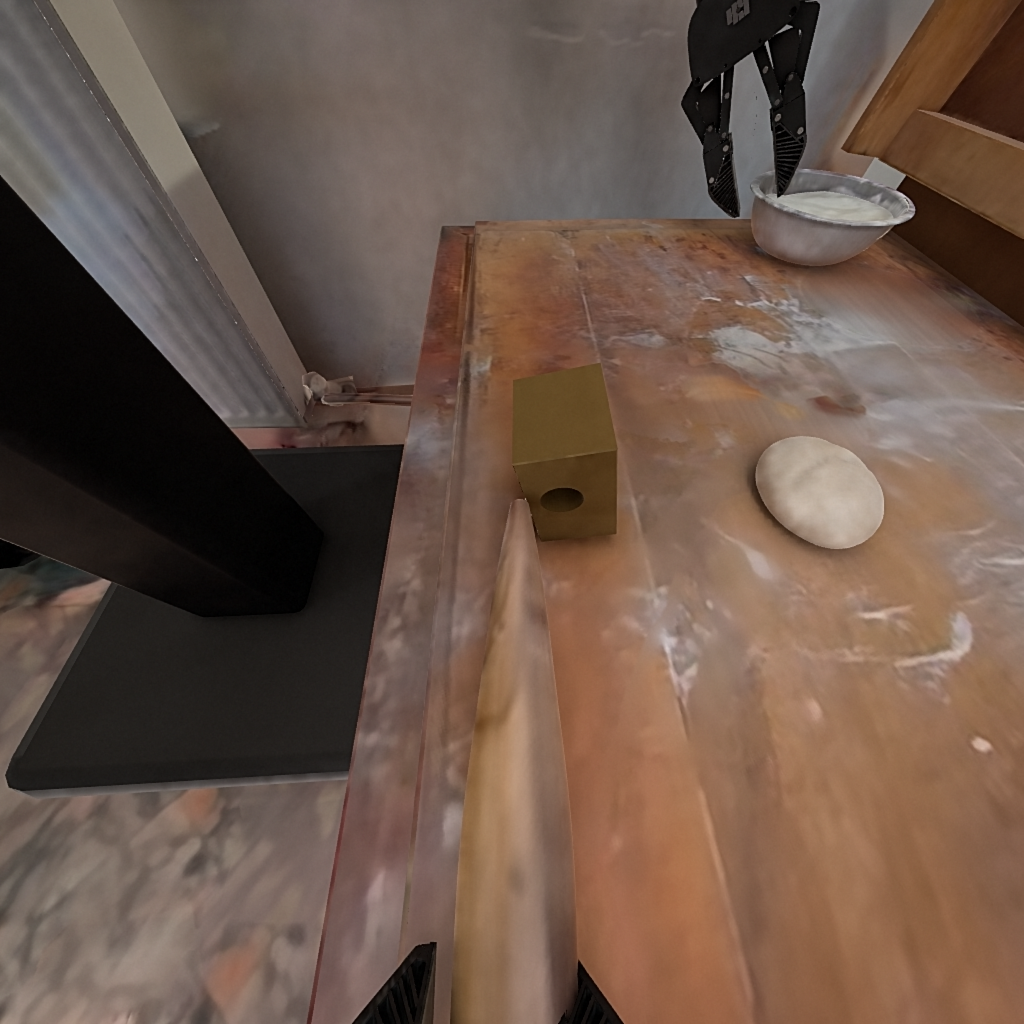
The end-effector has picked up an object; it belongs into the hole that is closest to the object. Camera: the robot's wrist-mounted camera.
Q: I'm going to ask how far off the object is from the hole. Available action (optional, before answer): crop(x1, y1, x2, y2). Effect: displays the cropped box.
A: crop(410, 460, 610, 660)
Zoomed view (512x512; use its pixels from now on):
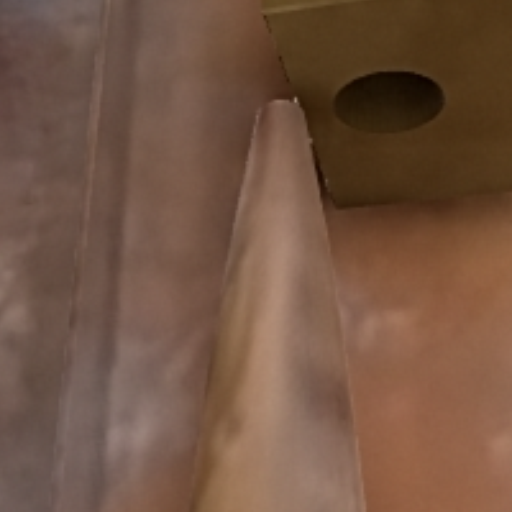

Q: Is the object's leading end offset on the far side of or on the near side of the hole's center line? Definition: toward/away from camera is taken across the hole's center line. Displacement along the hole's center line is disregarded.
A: near side

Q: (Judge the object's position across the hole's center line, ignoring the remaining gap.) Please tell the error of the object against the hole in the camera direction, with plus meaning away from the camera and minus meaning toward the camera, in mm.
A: -2.7 mm

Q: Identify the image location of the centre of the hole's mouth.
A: (388,103)

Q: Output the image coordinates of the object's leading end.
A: (280,105)

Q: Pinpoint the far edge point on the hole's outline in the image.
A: (387,133)

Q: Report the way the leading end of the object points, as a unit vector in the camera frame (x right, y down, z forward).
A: [0.02, -0.84, 0.54]

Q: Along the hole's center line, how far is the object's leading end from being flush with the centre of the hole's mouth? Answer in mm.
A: 1.1 mm

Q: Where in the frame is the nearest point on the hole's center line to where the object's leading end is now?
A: (388,108)

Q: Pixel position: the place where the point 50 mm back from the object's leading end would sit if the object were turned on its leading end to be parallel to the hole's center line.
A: (282,372)

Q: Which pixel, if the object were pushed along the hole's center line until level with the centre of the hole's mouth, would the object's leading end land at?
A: (280,100)
